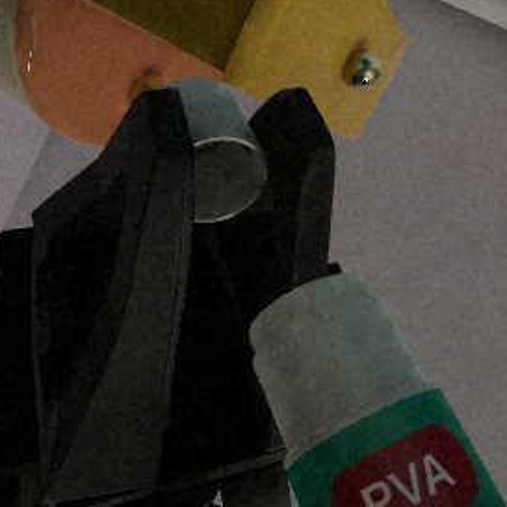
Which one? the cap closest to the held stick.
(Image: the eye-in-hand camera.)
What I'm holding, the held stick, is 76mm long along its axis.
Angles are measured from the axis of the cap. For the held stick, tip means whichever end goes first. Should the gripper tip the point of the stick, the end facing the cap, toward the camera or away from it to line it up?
Away from it
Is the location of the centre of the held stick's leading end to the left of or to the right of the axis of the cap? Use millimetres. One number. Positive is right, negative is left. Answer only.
+4.8
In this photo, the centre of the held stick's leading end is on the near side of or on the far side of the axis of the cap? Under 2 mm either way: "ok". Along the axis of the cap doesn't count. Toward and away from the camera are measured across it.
near side
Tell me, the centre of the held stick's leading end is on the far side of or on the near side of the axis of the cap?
near side
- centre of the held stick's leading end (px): [305, 305]
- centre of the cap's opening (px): [214, 181]
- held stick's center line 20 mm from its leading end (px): [381, 465]
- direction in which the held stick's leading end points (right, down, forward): [-0.42, -0.76, 0.49]
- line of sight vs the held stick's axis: 71 degrees
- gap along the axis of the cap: 36.8 mm
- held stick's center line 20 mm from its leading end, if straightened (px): [375, 455]
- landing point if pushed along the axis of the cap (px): [226, 136]
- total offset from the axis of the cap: 9.6 mm
